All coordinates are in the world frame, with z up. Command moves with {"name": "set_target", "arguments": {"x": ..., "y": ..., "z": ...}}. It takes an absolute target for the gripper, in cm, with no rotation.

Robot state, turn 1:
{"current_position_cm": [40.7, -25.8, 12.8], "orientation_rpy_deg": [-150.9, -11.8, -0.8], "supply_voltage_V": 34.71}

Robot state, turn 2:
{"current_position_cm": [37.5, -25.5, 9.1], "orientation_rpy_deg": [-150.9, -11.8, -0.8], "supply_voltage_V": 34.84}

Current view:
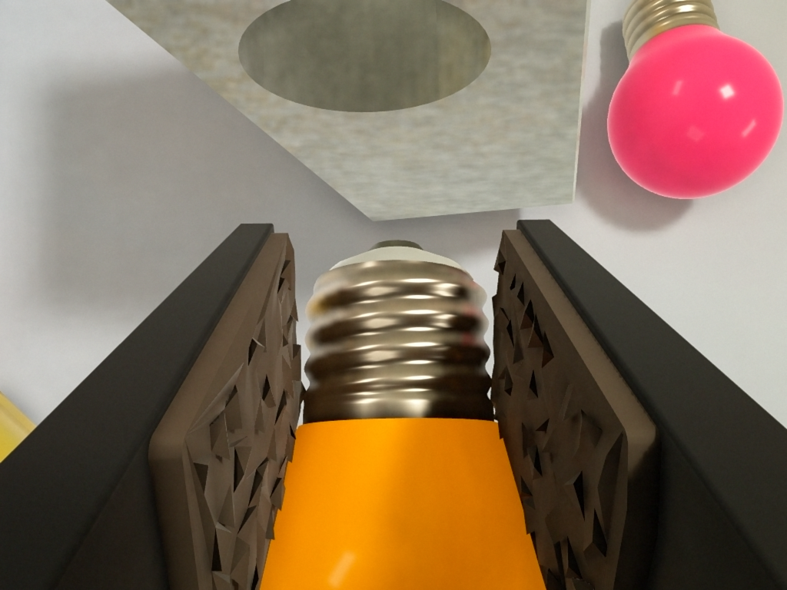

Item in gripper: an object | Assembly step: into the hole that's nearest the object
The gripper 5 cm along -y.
{"name": "set_target", "arguments": {"x": 37.5, "y": -30.5, "z": 9.1}}
